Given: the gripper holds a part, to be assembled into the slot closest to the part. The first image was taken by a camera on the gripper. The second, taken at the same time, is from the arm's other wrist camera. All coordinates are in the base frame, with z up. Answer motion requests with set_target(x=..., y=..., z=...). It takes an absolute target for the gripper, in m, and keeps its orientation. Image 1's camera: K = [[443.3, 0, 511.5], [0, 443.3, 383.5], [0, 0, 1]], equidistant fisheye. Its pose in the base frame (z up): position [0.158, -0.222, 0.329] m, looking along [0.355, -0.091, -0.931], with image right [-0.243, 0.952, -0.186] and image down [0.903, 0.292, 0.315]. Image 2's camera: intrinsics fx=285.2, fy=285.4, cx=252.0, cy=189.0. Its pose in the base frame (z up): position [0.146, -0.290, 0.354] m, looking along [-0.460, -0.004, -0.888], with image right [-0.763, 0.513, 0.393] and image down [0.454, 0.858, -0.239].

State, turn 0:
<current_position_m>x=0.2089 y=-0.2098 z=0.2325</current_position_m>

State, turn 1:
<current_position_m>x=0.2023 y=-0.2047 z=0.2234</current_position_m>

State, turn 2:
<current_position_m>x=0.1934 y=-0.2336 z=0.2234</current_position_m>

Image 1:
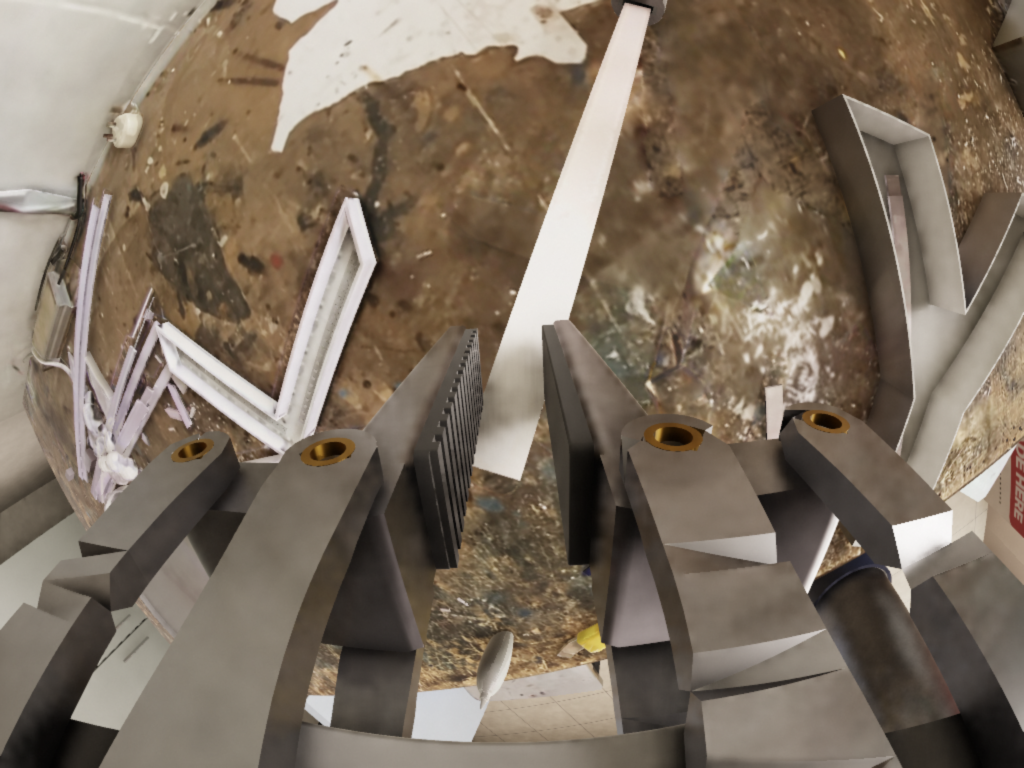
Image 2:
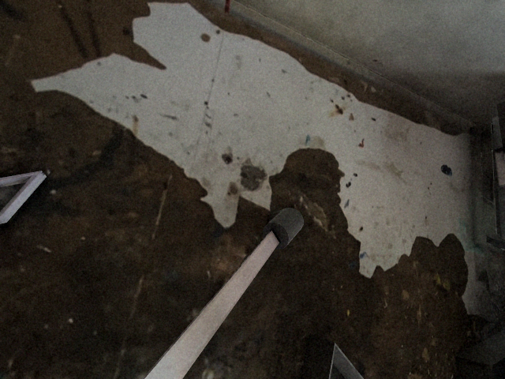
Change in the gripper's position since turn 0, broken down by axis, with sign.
x=-0.0155 y=-0.0238 z=-0.0091
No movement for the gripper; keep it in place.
set_target(x=0.1934, y=-0.2336, z=0.2234)
